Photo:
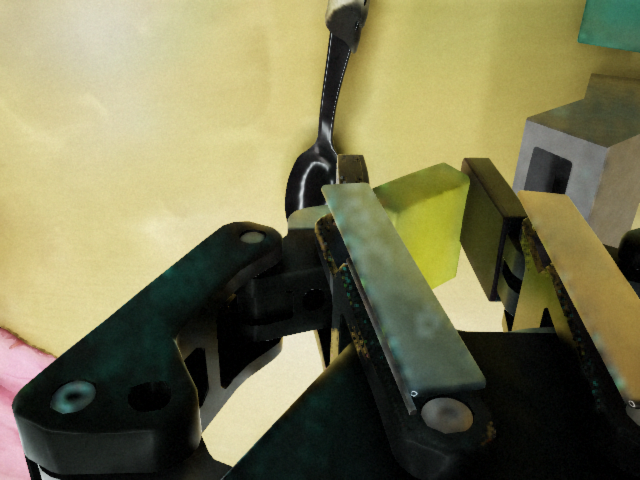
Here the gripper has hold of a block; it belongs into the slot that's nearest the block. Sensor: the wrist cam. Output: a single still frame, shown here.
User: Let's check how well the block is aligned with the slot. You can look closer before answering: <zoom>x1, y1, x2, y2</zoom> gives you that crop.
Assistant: <zoom>320, 10, 640, 330</zoom>
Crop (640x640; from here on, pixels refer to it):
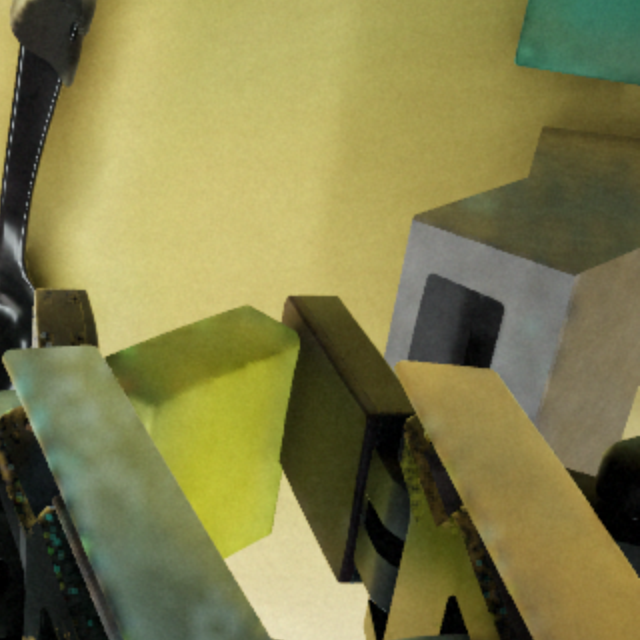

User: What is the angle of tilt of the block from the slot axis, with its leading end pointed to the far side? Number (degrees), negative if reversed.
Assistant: -1.5

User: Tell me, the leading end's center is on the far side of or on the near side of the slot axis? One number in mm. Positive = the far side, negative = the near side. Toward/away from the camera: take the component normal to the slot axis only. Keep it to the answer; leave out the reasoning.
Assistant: -4.8

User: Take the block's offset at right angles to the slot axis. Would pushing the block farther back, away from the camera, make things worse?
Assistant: No

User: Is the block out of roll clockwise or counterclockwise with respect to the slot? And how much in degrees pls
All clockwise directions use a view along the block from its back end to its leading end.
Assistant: 2.3° clockwise

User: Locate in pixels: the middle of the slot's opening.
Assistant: [441, 387]

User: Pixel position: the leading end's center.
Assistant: [261, 419]

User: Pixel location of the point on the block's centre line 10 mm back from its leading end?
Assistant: [211, 443]

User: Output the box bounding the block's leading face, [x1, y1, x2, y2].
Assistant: [216, 299, 314, 533]

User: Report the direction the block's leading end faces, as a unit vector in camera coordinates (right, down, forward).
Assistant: [0.78, -0.34, 0.52]

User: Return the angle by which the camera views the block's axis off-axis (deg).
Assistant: 47.0

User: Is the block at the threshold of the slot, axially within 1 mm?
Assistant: no

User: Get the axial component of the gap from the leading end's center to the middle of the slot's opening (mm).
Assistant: 43.3

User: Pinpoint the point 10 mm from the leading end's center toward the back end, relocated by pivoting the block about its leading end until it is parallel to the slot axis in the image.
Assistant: [211, 441]

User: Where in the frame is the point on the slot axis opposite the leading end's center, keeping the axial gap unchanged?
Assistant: [259, 472]

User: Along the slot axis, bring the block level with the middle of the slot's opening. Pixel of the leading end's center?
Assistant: [447, 339]

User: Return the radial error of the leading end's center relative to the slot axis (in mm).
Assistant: 8.0
